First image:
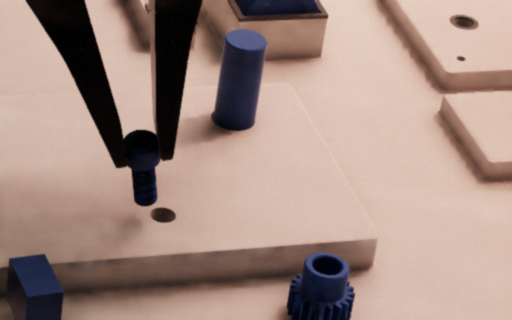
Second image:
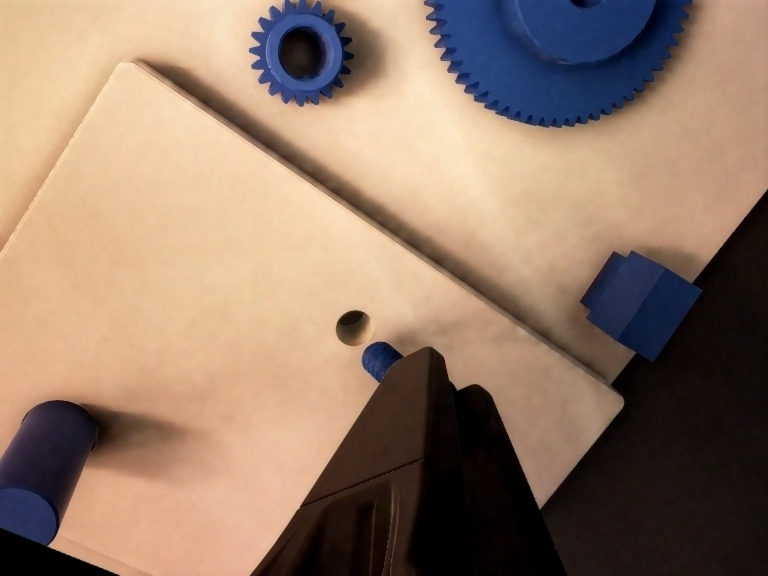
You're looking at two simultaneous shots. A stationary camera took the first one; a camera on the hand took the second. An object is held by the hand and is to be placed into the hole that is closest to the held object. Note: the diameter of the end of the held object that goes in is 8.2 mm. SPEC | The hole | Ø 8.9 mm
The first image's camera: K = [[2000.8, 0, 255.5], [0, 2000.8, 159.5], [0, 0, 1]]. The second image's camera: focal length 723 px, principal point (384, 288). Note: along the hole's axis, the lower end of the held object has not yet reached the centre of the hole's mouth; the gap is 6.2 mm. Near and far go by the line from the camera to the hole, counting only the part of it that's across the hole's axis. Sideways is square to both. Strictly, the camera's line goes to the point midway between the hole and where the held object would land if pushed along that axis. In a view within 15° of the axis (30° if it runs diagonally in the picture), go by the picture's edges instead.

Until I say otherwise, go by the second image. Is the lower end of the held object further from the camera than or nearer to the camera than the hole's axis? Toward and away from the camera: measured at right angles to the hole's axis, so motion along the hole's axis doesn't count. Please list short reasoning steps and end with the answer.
The second image: leading end at (376, 356), hole at (355, 328)
The first image: leading end at (145, 199), hole at (162, 214)
Let g be the gap along the axis, d the offset away from the second image's camera, and s the offset to the right in the second image
s ≈ 2.2 mm
In the second image it looks 8.1 mm out along the axis: 0.38 g + 0.93 d - 0.02 s = 8.1
In the first image it looks 4.7 mm out along the axis: 0.82 g + 0.14 d - 0.56 s = 4.7
Solving: g = 6.2 mm, d = 6.2 mm
So: further
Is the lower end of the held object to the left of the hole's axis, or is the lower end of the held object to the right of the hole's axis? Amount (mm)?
right, 2.2 mm
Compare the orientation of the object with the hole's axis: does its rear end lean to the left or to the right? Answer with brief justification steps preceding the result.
Leading end at (376, 356)
10 mm back along its center line: (394, 372)
If it were straight, that would be at (384, 374)
The difference has a component of 10.0 px to the right
At about 4.49 px/mm, that's 10.0 / 4.49 = 2.2 mm
Its rear end leans asin(2.2 / 10) = 13° that way, so its leading end points to the left
So: right
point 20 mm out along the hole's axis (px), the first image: (168, 168)
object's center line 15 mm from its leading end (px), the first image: (143, 168)
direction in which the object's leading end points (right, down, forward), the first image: [0.01, 0.71, 0.70]
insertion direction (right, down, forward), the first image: [-0.13, 0.83, 0.55]
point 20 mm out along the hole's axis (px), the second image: (368, 361)
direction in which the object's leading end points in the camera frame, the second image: [-0.41, -0.28, 0.87]
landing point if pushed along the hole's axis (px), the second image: (372, 346)
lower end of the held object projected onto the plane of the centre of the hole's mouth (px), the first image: (144, 213)
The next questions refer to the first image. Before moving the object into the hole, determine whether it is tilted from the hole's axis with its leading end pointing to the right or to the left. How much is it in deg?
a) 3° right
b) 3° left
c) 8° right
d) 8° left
c
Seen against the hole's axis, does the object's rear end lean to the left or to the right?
left
